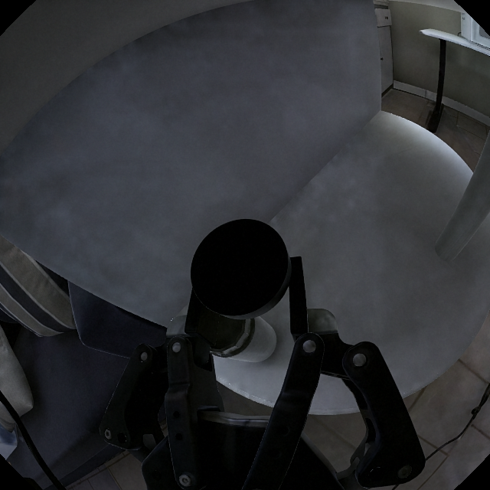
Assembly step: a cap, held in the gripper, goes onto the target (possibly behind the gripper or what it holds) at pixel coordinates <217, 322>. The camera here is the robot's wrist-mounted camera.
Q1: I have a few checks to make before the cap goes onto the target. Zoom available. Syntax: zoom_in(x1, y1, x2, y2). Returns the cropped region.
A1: zoom_in(130, 180, 410, 460)
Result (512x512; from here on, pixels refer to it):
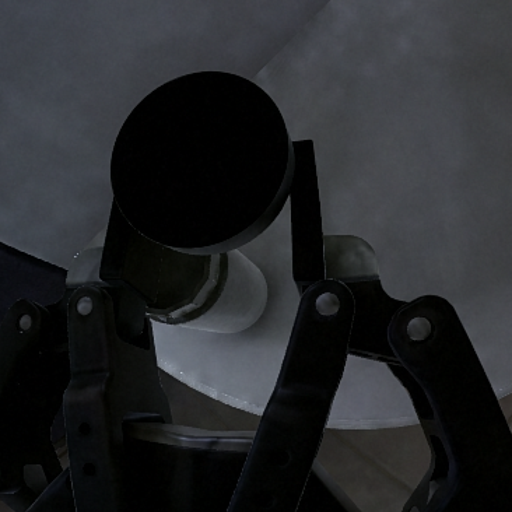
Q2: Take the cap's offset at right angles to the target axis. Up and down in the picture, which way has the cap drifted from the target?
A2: Up
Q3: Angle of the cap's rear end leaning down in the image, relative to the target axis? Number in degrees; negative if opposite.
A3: +4.7
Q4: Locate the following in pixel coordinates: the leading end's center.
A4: [207, 168]
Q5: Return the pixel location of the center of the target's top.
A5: [159, 261]
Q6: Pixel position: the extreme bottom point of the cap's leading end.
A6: [210, 255]
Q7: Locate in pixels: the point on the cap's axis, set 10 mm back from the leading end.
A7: [194, 153]
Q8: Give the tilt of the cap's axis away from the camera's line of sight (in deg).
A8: 27.9 deg
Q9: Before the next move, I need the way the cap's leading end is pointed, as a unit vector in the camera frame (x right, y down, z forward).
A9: [0.31, 0.45, 0.84]
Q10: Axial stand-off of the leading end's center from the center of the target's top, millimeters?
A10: 38.7 mm
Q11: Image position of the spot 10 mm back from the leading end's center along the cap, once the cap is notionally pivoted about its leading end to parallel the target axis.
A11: [194, 150]
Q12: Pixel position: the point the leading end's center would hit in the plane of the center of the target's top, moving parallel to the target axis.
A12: [244, 215]
